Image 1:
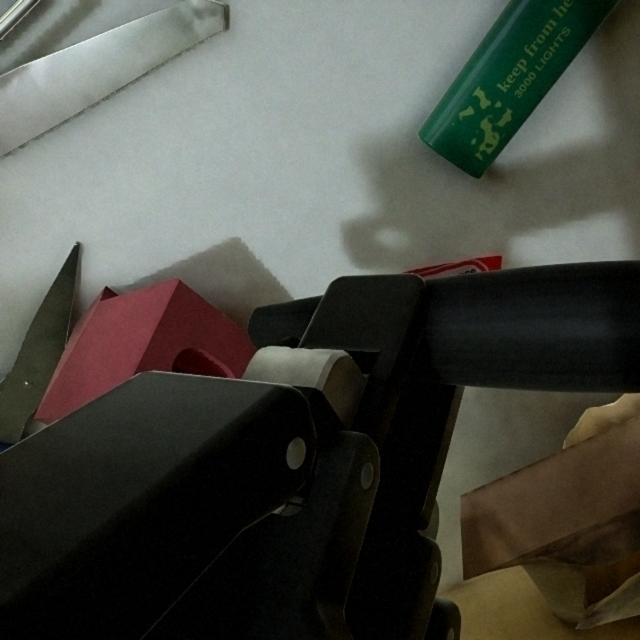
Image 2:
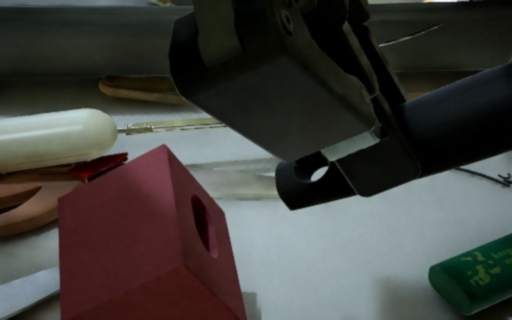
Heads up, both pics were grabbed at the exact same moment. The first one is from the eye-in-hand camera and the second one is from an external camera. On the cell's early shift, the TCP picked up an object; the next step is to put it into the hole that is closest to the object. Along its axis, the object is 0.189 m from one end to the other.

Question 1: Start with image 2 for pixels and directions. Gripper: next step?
Tilt the object's rear end 6 deg toward the top of the picture and 7 deg to the far side, pivoting on its leading end. Move the object 10.3 mm to the near side. Then guide it straight in.
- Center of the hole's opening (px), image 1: (206, 381)
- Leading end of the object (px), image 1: (264, 336)
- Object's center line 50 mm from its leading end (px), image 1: (451, 332)
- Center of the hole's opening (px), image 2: (204, 225)
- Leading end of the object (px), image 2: (281, 187)
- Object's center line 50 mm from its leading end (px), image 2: (419, 137)
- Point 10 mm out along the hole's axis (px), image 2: (230, 212)
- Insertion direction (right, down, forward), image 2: [-0.88, 0.44, 0.20]
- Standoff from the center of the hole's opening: 27.3 mm
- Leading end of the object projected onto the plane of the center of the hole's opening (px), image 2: (211, 221)
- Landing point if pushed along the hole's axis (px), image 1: (198, 347)
